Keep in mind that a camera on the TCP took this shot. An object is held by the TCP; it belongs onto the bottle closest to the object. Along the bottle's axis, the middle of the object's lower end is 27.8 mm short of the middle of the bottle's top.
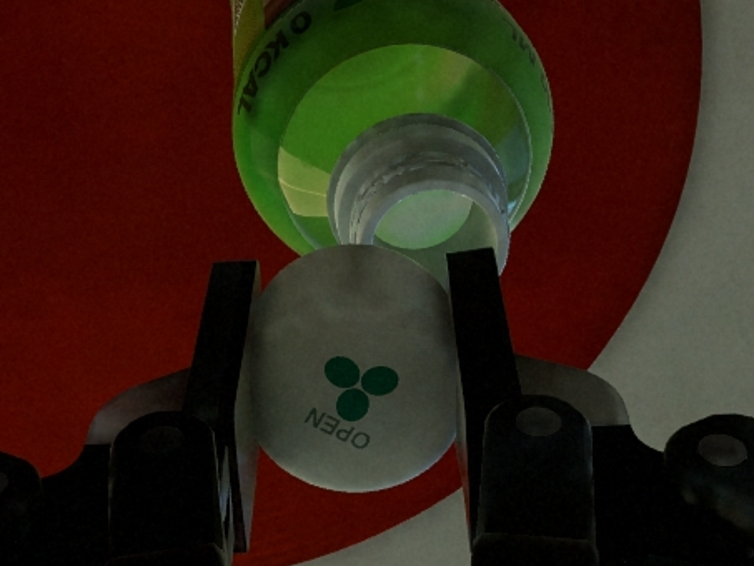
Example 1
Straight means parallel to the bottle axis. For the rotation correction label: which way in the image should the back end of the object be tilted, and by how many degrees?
Right, 5°

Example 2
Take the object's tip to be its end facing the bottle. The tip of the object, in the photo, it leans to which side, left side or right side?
right
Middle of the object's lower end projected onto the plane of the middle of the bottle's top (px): (339, 252)

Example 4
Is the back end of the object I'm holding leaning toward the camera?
Yes.
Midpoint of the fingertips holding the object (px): (354, 312)
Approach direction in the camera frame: [-0.06, -0.32, 0.94]
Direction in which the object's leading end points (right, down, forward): [0.02, -0.31, 0.95]
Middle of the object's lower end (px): (354, 335)
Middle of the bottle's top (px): (434, 249)
